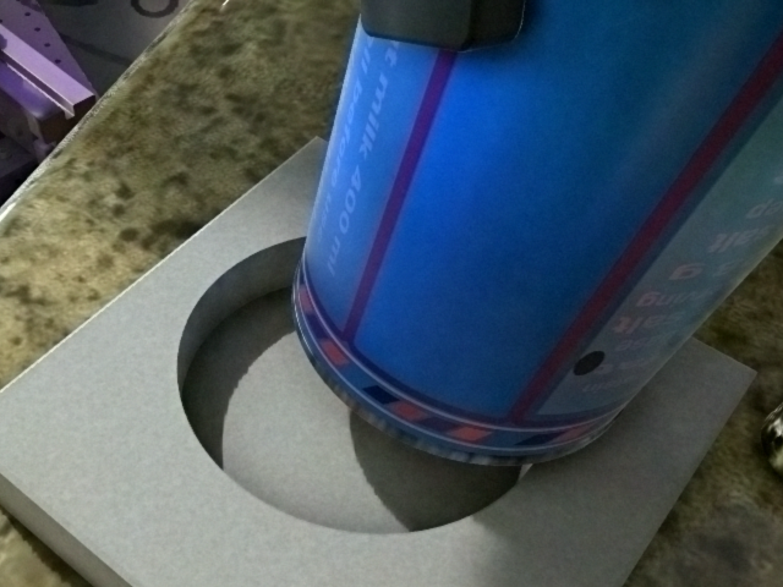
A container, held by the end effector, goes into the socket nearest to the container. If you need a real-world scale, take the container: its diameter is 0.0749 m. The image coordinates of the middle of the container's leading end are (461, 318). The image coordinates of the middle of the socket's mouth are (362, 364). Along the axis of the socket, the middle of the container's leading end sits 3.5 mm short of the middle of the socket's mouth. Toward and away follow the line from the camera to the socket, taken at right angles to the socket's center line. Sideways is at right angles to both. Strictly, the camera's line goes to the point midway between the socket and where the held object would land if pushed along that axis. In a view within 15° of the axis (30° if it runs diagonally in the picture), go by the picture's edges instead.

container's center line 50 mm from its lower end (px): (574, 107)
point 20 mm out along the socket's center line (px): (379, 300)
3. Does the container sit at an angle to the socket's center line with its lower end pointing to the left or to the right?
left
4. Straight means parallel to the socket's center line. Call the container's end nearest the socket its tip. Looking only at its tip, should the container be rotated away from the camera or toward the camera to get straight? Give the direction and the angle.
Away from the camera, 2.7°
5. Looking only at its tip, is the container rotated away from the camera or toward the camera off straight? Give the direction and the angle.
Toward the camera, 2.7°
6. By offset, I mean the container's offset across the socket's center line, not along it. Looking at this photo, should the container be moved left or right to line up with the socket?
It should be moved left.
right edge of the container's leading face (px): (632, 378)
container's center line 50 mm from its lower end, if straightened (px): (548, 109)
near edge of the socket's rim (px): (304, 520)
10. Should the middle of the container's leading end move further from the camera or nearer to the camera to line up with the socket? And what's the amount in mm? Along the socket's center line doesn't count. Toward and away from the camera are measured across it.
nearer, 17 mm
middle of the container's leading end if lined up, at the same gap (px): (365, 354)
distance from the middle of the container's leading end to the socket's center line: 24 mm
